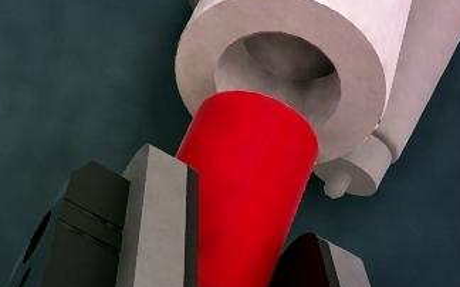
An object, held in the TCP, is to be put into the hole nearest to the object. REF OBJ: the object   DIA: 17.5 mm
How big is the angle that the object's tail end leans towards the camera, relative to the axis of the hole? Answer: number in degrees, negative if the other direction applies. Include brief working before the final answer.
Leading end at (259, 126)
20 mm back along its center line: (208, 249)
If it were straight, that would be at (220, 228)
The difference has a component of 29.6 px farther from the camera
At about 5.16 px/mm, that's 29.6 / 5.16 = 5.7 mm
Its tail end leans asin(5.7 / 20) = 17° that way, so its leading end points closer to the camera
=> -17
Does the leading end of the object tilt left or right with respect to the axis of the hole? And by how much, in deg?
2° right
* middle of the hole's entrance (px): (276, 85)
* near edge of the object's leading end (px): (271, 92)
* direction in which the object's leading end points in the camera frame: [0.40, -0.83, 0.39]
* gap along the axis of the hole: 9.6 mm
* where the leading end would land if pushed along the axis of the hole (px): (275, 85)
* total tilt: 17°
